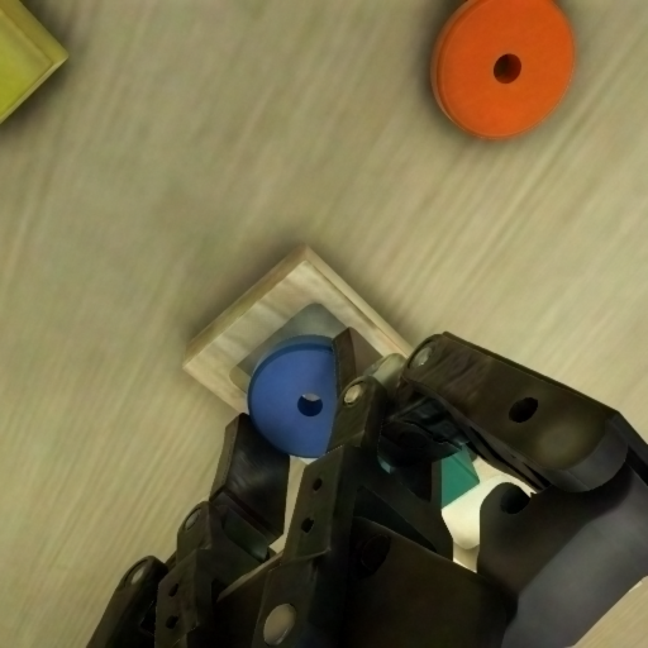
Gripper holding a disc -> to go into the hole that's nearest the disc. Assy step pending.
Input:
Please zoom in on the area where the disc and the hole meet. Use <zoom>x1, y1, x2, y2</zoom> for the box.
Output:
<zoom>130, 170, 450, 490</zoom>
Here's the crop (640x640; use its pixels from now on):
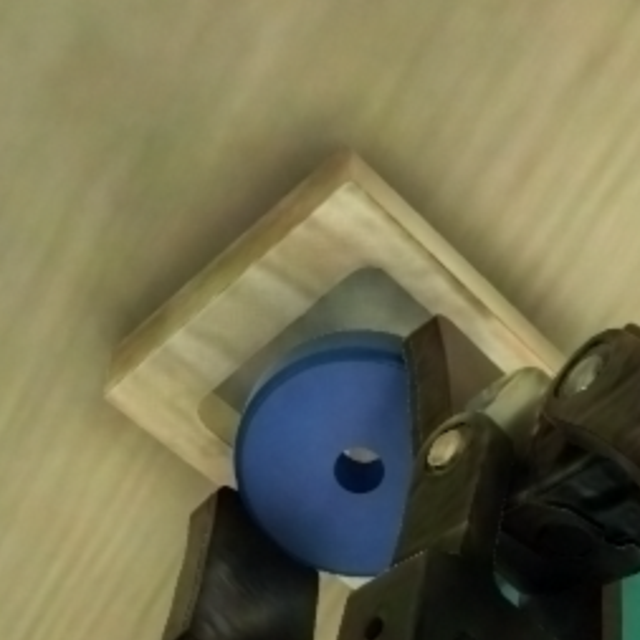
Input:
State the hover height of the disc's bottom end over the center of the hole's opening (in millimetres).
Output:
10.6 mm
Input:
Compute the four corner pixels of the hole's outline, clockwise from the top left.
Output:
(187, 412), (370, 256), (530, 407), (353, 544)
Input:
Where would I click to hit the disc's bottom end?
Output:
(363, 440)
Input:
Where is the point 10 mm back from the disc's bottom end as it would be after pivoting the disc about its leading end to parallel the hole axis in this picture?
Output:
(369, 479)
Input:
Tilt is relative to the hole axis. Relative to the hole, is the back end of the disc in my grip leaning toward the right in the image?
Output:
No
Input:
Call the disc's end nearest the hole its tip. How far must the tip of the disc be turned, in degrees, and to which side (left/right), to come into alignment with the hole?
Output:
7 degrees, left
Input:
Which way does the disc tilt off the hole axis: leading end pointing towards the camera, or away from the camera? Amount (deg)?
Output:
Away, 10°
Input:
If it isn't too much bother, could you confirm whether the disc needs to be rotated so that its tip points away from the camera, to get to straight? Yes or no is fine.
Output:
No
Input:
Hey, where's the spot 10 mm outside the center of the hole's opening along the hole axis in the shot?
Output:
(365, 445)
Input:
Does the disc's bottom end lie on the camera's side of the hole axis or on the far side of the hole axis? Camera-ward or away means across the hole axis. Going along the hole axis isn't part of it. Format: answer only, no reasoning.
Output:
Camera's side
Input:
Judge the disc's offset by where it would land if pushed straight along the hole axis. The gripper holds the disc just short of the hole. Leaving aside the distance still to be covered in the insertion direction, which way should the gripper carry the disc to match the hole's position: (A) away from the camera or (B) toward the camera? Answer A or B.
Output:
A
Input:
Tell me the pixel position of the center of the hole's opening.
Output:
(361, 409)
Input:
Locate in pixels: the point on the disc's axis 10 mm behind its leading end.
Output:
(358, 469)
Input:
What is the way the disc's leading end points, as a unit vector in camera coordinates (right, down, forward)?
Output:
[0.06, -0.34, 0.94]
